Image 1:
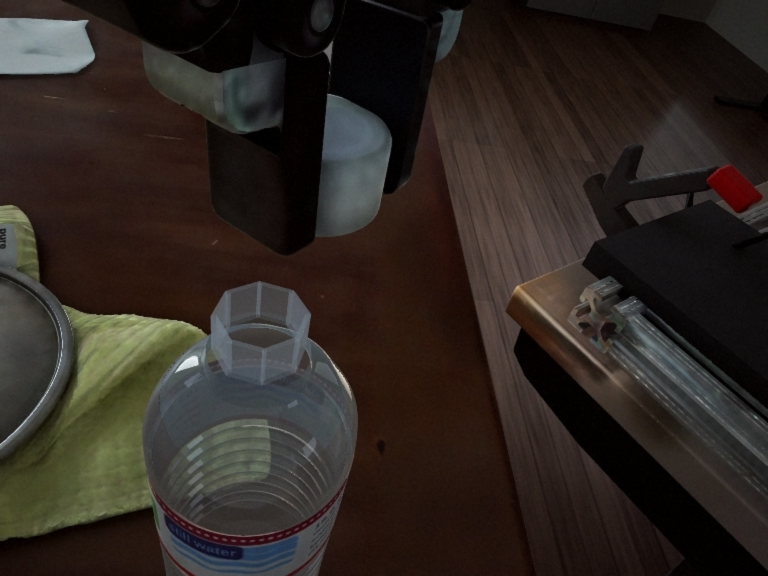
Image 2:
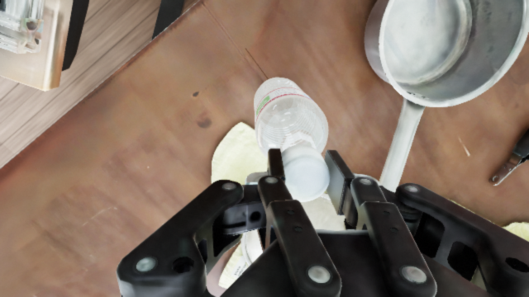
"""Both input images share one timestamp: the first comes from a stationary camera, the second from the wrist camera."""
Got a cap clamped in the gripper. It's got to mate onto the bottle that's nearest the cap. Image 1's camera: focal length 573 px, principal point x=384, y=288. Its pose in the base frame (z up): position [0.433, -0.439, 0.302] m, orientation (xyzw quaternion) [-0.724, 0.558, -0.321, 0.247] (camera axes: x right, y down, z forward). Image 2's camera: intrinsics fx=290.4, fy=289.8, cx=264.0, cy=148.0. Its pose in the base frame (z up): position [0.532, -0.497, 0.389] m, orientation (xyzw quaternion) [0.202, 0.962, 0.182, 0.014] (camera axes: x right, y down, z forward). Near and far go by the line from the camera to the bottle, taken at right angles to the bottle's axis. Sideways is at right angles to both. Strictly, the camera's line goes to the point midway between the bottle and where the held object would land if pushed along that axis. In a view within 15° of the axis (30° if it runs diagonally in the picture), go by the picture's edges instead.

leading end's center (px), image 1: x=311, y=193
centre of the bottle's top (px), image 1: x=261, y=315
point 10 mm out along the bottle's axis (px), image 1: x=263, y=286
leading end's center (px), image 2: x=299, y=167
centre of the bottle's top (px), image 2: x=301, y=152
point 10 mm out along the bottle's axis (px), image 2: x=303, y=158
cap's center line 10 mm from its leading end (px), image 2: x=302, y=174
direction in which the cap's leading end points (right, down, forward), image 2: [-0.04, -0.36, 0.93]
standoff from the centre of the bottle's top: 36 mm
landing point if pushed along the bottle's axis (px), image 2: x=291, y=146
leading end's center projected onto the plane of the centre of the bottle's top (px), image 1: x=296, y=310
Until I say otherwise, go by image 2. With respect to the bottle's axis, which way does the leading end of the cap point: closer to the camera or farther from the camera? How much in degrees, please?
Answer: 0°
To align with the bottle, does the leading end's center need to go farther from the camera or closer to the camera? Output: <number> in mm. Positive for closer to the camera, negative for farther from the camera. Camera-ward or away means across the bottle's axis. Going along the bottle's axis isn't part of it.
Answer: -8
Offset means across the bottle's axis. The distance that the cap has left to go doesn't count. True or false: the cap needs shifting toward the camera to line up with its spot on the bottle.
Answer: False
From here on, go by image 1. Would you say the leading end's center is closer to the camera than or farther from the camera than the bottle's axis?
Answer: farther
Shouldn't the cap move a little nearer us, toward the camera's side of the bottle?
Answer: Yes
